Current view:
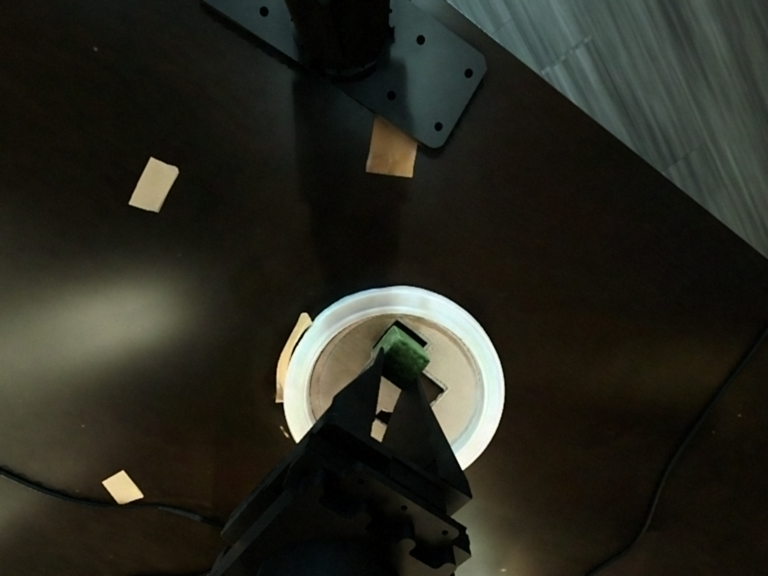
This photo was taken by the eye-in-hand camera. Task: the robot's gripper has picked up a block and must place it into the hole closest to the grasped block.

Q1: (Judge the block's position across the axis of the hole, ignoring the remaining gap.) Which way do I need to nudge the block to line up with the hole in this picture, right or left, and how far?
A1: Right, 5.1 mm

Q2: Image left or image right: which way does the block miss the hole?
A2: Image left

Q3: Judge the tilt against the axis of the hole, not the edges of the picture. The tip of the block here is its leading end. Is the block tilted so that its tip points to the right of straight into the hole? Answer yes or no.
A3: no

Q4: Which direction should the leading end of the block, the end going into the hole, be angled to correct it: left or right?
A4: right
